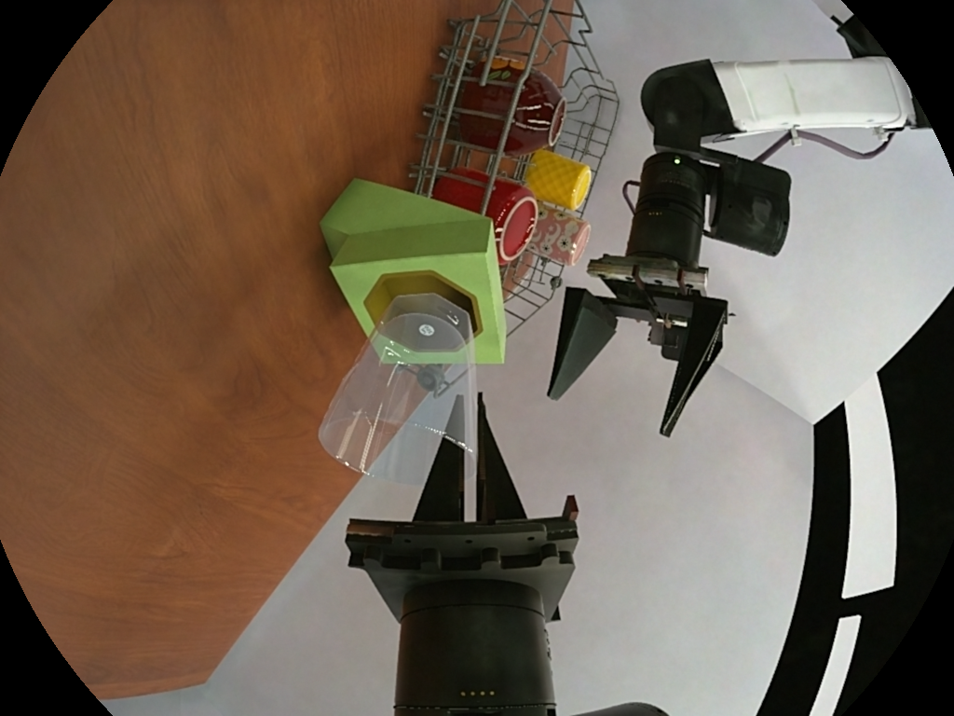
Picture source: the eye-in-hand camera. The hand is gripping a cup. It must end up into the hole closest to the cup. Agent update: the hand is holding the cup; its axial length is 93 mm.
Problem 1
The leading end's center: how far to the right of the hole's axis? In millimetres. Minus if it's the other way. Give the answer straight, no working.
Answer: 4.9
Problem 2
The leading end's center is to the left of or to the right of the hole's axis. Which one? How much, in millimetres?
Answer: right, 4.9 mm
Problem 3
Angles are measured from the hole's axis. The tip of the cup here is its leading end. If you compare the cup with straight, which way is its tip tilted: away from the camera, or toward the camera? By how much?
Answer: Away from the camera, 4 degrees
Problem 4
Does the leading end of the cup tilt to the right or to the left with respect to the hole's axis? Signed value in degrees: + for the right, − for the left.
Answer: 0
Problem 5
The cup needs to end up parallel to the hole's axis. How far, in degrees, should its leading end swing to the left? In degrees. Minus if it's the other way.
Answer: 0
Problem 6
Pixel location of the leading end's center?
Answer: [427, 328]
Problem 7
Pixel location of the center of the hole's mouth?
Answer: [422, 316]
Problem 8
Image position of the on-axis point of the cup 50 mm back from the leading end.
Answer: [412, 390]
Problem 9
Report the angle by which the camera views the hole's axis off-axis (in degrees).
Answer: 49 degrees
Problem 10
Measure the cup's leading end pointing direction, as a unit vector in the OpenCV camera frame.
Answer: [0.08, -0.76, 0.64]
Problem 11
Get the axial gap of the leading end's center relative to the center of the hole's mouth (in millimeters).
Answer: 9.2 mm
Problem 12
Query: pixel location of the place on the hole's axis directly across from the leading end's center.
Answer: [419, 326]
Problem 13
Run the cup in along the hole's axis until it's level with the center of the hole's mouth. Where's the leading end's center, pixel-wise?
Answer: [429, 317]
